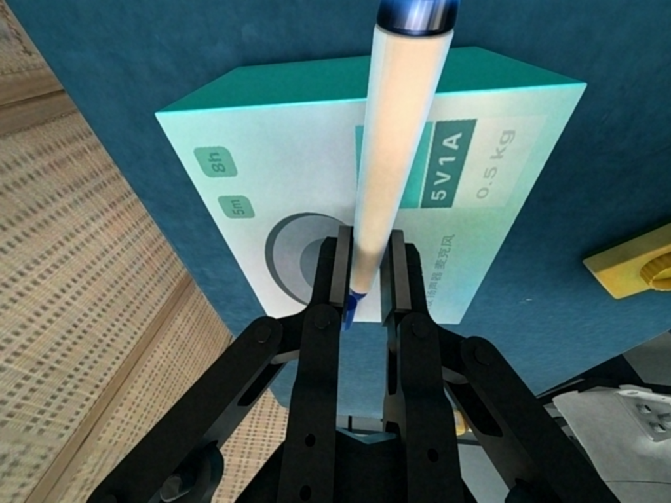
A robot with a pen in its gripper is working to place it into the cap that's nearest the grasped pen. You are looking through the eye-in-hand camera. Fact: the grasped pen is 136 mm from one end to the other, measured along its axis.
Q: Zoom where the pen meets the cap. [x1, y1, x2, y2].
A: [310, 230, 410, 330]
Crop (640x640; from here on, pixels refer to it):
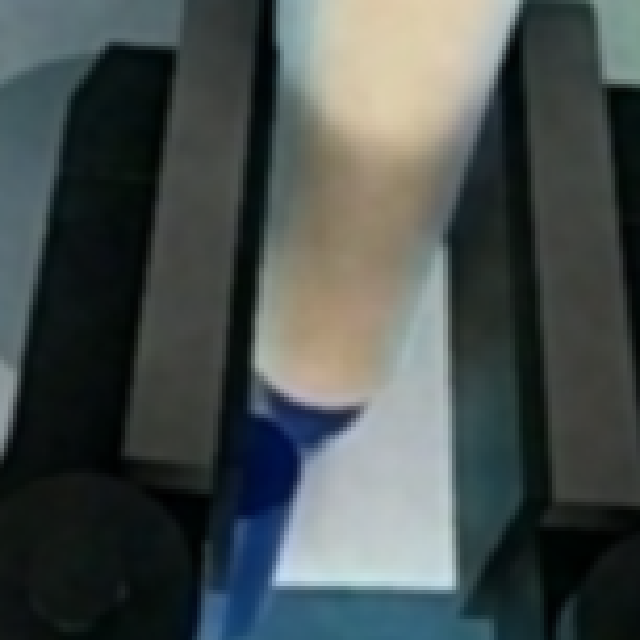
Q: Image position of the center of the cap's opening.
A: (238, 461)
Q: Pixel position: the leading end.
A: (306, 429)
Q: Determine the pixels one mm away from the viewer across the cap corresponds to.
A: 7.7
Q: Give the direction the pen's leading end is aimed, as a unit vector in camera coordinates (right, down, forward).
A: [0.00, 0.55, 0.83]
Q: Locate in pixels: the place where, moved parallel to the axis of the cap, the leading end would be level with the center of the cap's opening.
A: (291, 498)
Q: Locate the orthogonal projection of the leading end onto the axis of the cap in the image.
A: (250, 391)
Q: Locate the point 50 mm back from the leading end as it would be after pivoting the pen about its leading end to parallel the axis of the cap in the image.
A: (386, 64)
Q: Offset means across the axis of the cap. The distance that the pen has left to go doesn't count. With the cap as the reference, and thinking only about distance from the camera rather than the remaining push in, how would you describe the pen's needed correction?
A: Further from the camera
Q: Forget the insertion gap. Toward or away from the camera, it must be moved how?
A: Away from the camera
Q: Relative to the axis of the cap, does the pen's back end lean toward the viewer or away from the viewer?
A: Toward
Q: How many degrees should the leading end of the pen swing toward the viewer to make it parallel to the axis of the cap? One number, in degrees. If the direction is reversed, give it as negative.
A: 12
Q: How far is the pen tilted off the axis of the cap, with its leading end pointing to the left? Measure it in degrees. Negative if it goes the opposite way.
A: -1
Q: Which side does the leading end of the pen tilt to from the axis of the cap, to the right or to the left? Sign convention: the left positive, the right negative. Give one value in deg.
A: -1
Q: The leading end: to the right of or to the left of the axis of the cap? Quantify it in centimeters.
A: Right, 0.64 cm
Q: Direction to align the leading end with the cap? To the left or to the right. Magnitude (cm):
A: Left, 0.64 cm
